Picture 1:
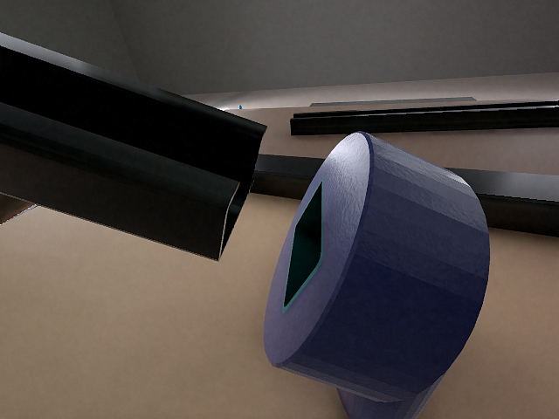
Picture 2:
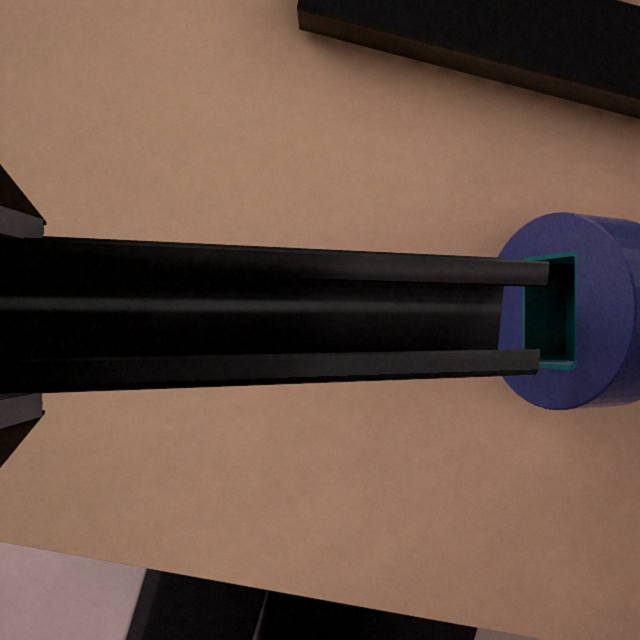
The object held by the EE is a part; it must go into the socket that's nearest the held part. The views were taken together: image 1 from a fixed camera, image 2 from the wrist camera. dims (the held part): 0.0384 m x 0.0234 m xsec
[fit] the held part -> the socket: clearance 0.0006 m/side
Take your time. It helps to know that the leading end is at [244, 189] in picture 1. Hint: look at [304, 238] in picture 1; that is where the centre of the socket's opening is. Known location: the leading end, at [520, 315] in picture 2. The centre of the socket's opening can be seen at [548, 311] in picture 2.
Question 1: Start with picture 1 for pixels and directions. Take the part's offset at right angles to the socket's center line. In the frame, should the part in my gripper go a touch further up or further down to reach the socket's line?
down

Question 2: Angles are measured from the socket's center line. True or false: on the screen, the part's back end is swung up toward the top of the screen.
False

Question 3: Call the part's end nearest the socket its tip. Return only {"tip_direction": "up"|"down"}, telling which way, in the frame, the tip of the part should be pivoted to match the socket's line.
{"tip_direction": "down"}

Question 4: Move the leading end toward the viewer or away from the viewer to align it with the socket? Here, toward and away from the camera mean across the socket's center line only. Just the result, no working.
away

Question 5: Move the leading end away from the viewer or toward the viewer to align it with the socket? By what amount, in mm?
7.7 mm away

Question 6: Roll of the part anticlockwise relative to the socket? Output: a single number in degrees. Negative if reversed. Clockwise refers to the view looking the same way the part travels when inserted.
-8.9

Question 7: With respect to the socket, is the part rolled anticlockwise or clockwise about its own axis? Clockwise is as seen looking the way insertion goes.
clockwise

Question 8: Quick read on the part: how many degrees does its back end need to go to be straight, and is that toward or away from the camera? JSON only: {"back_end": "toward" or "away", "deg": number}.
{"back_end": "toward", "deg": 2.4}

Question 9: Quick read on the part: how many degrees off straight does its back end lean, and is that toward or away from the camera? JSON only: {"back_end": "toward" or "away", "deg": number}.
{"back_end": "away", "deg": 2.4}
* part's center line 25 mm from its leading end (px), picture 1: [161, 162]
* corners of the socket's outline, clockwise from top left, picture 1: [322, 180], [321, 260], [282, 310], [295, 226]
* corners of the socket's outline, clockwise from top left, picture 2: [524, 261], [574, 255], [574, 365], [524, 362]
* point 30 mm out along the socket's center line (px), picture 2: [486, 310]
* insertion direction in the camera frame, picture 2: [0.90, 0.01, 0.43]
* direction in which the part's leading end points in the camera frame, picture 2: [0.93, 0.00, 0.36]
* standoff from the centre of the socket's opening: 23.7 mm
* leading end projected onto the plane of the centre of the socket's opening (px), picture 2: [570, 316]
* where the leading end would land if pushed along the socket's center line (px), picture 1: [318, 220]

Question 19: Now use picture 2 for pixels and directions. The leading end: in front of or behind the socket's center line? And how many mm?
10.3 mm in front

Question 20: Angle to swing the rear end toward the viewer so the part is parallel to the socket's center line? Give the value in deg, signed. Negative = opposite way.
4.4

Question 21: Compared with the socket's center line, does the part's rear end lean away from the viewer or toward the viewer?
away
